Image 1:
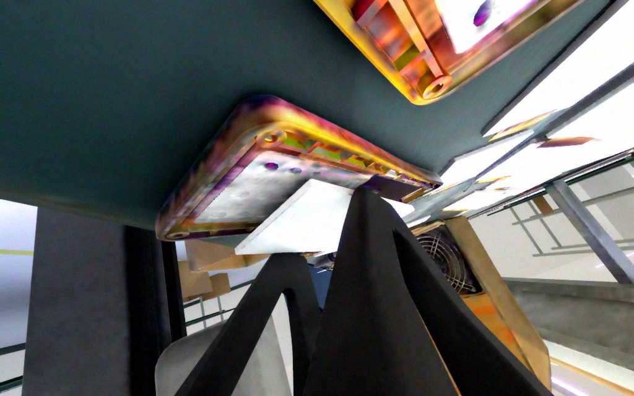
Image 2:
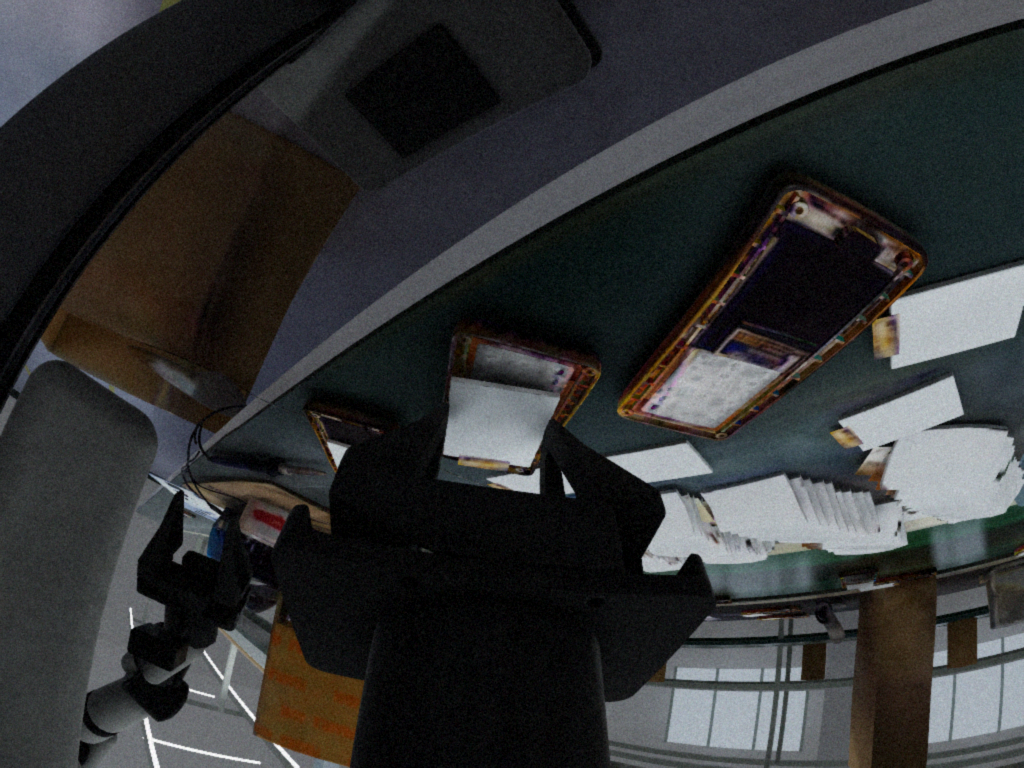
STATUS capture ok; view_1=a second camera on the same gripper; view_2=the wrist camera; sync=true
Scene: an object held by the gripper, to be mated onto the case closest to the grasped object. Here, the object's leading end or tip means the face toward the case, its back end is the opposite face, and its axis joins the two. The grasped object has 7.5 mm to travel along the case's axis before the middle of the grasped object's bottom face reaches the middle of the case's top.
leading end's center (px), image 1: (332, 224)
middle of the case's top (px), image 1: (346, 204)
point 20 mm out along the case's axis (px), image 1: (365, 250)
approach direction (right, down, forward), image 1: [-0.33, -0.89, 0.33]
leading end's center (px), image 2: (495, 425)
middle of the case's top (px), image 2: (500, 421)
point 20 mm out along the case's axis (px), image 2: (491, 462)
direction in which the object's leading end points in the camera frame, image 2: [0.07, -0.79, 0.61]
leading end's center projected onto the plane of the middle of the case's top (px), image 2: (498, 409)
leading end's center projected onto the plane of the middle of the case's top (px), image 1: (325, 206)
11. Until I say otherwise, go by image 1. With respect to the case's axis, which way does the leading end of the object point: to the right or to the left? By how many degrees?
0°
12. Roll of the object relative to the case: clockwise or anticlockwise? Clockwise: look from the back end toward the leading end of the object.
anticlockwise
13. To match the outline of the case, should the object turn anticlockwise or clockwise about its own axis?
clockwise
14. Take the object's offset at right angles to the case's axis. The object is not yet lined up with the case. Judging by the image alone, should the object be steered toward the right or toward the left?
Toward the right
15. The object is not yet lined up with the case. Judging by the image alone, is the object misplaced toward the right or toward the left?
Toward the left
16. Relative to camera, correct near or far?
Far
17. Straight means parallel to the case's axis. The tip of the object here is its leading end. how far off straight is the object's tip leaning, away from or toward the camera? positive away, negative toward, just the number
+9°
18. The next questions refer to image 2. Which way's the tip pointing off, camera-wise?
Away from the camera.
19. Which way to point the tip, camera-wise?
Toward the camera.
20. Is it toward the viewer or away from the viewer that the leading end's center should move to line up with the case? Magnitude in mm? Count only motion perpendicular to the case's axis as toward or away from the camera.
away, 11.4 mm
